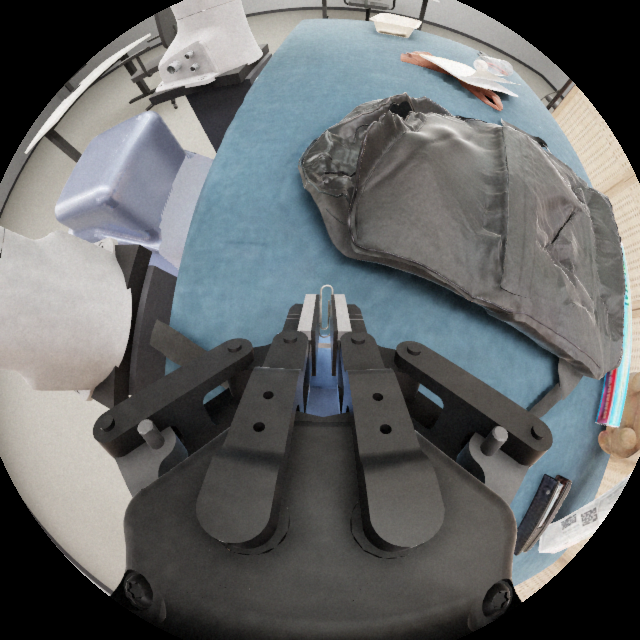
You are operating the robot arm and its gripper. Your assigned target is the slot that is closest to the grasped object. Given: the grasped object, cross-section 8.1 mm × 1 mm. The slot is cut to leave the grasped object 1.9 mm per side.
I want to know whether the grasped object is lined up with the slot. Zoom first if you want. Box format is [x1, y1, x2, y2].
[260, 270, 370, 380]
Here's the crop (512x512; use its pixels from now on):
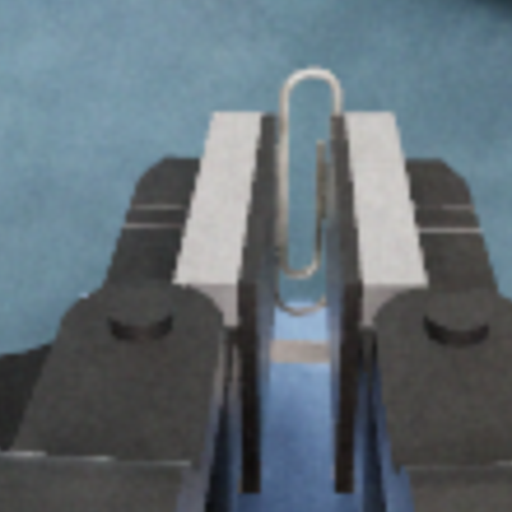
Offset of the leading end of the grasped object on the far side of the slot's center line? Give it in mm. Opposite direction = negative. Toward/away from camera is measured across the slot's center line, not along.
-7.9
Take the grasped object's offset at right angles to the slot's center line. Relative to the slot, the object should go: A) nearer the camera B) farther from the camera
B
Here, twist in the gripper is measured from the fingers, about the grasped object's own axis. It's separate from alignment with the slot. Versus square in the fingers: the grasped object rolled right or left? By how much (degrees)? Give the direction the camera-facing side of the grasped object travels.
Can't tell exactly from this view: somewhere between 9 degrees left and 23 degrees right. A closer look or another angle would help.
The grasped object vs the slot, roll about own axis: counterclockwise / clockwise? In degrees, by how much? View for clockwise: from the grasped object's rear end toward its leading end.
Hard to tell from this view: probably between 3 degrees clockwise and 29 degrees counterclockwise. A closer look or another angle would help.
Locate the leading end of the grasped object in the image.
(303, 315)
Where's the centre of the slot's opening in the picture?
(296, 351)
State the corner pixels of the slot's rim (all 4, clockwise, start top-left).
(251, 339), (342, 343), (342, 362), (249, 359)
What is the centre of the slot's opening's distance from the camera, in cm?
14.3 cm
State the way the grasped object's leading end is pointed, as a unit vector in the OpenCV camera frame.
[-0.01, 0.90, 0.43]
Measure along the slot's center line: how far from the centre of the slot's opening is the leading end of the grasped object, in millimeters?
9.9 mm
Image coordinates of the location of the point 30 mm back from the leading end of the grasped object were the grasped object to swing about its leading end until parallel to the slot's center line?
(309, 69)
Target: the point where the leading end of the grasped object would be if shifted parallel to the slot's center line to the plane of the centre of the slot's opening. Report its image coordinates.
(301, 385)
